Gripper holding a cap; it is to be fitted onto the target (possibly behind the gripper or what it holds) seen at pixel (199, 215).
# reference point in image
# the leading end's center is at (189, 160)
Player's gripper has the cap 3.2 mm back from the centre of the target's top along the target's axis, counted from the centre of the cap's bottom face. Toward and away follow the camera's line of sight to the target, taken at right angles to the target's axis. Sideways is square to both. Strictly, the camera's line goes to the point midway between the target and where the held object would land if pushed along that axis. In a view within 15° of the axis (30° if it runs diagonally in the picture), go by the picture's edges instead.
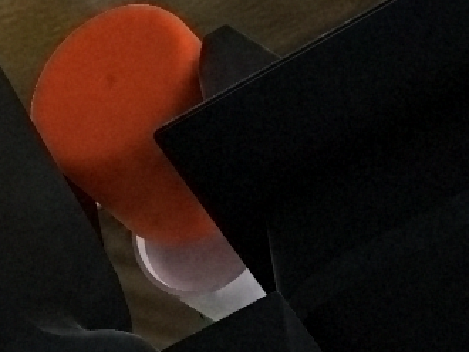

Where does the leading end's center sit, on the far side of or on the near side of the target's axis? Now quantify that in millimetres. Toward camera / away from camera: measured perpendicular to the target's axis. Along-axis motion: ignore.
4.6 mm to the far side

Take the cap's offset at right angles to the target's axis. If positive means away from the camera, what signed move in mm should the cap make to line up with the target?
-4.6 mm

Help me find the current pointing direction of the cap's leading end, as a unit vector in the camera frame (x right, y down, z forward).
[0.49, 0.59, 0.64]

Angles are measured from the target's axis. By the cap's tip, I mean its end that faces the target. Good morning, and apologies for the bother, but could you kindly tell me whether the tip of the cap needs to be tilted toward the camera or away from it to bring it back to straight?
Away

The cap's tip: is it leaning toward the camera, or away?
toward

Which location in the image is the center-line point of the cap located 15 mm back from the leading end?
(137, 110)

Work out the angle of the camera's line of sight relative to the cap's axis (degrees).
40.2

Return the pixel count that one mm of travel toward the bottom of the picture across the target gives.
7.1

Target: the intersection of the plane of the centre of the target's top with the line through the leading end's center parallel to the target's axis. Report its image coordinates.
(200, 168)

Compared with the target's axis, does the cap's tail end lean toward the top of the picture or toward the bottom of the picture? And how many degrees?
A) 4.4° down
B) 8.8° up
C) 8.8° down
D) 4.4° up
D

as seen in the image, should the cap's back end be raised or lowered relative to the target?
it should be lowered.

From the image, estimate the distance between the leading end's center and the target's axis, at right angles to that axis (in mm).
7.2
